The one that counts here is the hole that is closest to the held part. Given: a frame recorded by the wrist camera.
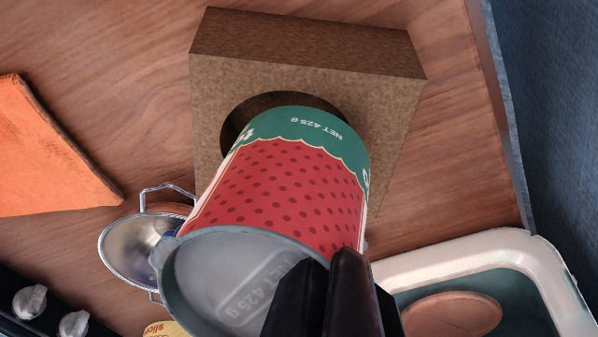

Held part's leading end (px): (301, 166)
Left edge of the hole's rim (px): (219, 145)
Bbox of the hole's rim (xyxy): [219, 90, 353, 193]
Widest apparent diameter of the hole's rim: 134 px
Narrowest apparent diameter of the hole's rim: 102 px
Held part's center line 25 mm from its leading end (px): (290, 198)
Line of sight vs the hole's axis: 39.8°
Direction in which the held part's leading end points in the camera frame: [0.19, -0.55, 0.82]
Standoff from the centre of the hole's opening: 12.8 mm
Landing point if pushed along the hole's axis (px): (301, 149)
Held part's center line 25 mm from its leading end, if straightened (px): (301, 206)

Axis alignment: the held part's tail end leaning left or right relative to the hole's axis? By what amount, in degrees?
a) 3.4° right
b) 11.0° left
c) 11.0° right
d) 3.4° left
b

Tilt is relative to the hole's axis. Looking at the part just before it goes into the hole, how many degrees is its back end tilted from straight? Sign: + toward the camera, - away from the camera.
+8.6°

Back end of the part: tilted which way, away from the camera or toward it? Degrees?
Toward the camera, 8.6°
